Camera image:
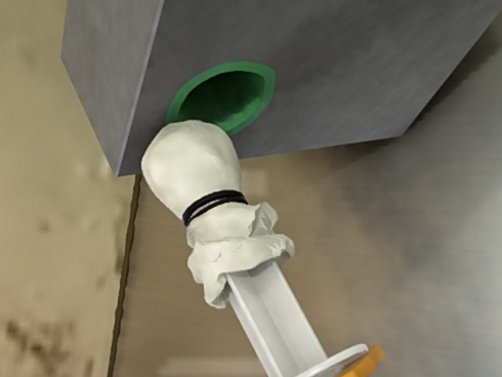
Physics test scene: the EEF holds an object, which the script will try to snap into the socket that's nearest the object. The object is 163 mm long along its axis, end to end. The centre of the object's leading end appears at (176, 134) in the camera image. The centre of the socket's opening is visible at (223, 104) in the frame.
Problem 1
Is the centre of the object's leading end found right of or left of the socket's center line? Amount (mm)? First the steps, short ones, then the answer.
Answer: Leading end at (176, 134), socket at (223, 104)
Gap along the axis ≈ 1.6 mm
Pushed straight in, it lands at (173, 128)
Its miss has a component of 55.2 px left
Scale that way ≈ 4.66 px/mm
Offset = 55.2 / 4.66 = 11.8 mm
So: 11.8 mm left
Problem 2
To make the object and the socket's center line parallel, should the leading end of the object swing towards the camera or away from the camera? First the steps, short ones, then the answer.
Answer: Leading end at (176, 134)
50 mm back along its center line: (284, 337)
If it were straight, that would be at (277, 338)
The difference has a component of 2.8 px away from the camera
At about 1.16 px/mm, that's 2.8 / 1.16 = 2.4 mm
Its tail end leans asin(2.4 / 50) = 3° that way, so its leading end points towards the camera
So: Away
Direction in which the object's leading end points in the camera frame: [-0.47, -0.86, 0.19]
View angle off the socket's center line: 56°
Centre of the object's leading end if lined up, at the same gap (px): (226, 110)
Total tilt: 3°
